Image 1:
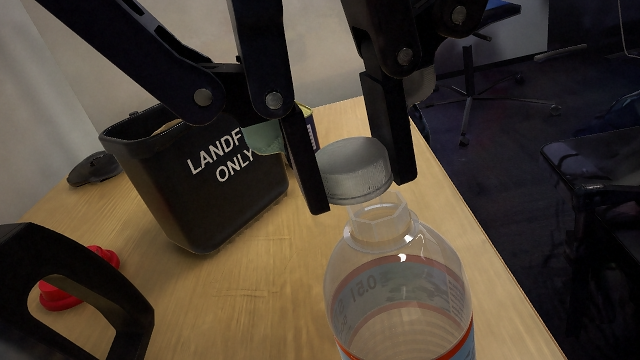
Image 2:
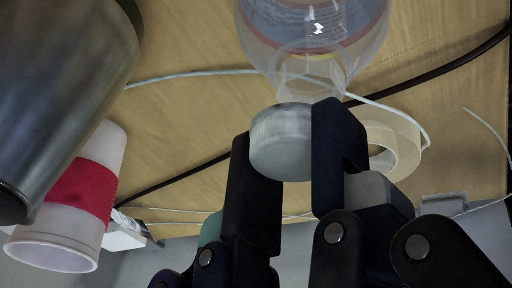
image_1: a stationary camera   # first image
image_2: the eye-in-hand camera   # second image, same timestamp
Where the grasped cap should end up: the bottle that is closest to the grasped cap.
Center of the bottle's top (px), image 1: [375, 204]
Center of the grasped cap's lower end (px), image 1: [354, 182]
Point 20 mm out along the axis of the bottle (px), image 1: [366, 159]
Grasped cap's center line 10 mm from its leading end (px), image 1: [349, 159]
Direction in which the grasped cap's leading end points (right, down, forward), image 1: [0.24, 0.83, 0.50]
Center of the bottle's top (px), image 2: [309, 95]
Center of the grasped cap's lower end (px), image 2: [293, 130]
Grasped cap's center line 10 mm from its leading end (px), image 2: [293, 155]
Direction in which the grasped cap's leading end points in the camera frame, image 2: [0.07, -0.82, 0.56]
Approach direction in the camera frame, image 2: [0.08, -0.81, 0.58]
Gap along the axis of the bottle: 12.5 mm
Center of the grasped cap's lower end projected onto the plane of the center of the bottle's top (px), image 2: [294, 101]
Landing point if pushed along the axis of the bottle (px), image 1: [360, 209]

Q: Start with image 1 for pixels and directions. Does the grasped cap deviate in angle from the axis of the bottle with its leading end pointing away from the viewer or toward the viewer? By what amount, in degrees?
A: Away, 1 deg

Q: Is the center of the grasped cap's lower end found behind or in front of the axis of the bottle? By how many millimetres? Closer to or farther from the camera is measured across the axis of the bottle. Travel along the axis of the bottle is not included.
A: In front, 1.1 mm

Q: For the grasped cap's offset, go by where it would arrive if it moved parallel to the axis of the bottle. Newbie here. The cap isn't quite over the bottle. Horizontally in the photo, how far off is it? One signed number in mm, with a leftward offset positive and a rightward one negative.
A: +5.9 mm

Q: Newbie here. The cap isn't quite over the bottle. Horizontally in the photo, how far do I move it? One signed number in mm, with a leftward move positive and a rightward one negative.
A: -5.9 mm
